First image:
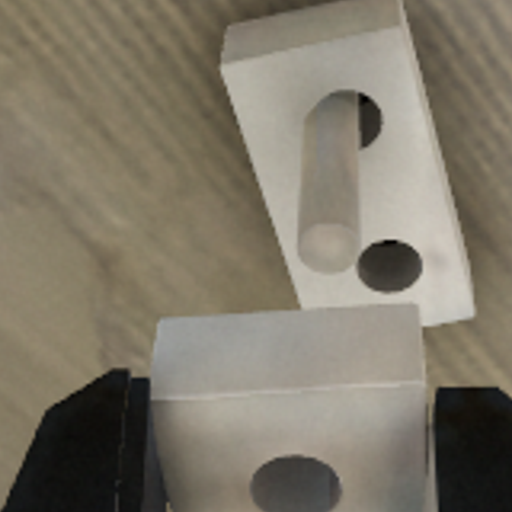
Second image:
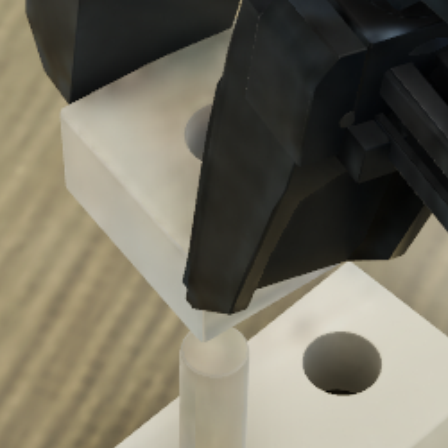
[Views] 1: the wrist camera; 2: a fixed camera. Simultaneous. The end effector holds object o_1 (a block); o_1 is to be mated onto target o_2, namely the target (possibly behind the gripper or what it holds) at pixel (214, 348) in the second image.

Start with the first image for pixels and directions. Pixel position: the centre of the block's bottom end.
[299, 404]
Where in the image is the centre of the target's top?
[328, 250]
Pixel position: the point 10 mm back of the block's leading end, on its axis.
[297, 460]
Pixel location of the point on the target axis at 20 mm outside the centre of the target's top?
[326, 341]
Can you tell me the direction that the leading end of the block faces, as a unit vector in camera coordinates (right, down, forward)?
[0.00, -0.59, 0.81]
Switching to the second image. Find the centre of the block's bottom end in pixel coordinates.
[229, 211]
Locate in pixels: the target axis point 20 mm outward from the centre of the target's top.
[217, 254]
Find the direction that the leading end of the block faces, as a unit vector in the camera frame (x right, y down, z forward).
[0.03, 0.64, 0.77]
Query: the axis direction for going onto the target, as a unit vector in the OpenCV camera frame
[-0.01, 0.65, 0.76]
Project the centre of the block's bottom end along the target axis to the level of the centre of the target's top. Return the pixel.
[224, 366]
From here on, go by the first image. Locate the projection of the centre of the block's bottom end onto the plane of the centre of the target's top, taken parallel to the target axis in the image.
[306, 248]
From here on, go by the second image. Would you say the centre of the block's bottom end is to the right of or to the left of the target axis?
Right
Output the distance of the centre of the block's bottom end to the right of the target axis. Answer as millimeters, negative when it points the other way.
1.4
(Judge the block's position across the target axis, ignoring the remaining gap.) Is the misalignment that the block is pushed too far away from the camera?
No
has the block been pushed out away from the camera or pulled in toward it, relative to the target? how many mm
pulled in toward the camera, 2.8 mm
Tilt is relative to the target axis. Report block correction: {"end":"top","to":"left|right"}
{"end":"top","to":"right"}
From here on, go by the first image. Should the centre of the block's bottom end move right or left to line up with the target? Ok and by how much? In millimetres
3.2 mm right
